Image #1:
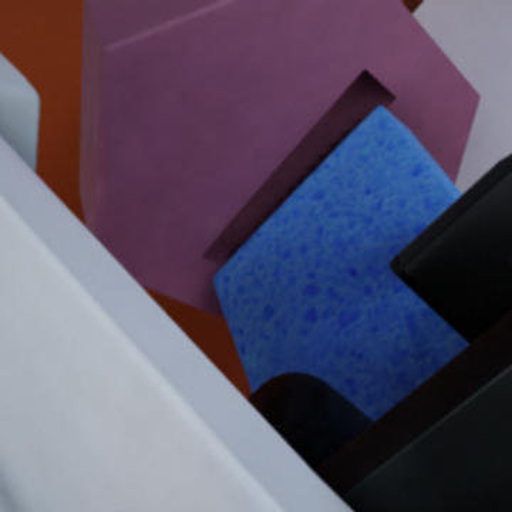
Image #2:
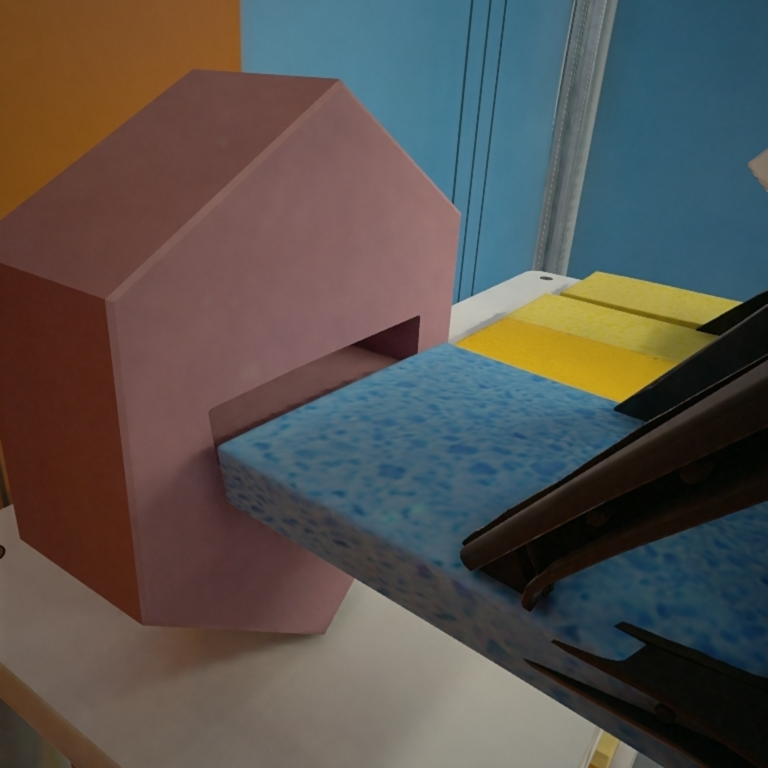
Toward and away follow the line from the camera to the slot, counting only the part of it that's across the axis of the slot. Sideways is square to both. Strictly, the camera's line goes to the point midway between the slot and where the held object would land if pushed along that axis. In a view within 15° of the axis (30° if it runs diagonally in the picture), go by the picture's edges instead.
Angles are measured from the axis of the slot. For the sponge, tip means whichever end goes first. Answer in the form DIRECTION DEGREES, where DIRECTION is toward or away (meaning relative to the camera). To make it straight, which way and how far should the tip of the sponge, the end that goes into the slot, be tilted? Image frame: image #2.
toward 2.3
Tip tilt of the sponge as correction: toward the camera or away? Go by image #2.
As correction, the tip should be tilted 2.3° toward the camera.
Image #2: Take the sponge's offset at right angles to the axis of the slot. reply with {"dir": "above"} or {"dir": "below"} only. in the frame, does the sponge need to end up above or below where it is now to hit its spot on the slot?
{"dir": "above"}
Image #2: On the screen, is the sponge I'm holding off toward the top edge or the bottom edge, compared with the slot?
bottom
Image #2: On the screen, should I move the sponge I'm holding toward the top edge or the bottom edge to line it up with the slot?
top
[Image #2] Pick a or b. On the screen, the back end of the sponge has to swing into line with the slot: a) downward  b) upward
b
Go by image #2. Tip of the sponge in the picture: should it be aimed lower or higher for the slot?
lower
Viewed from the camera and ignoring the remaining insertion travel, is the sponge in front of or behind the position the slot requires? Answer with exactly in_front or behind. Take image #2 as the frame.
in_front
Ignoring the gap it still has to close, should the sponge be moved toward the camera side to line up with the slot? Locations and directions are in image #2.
No
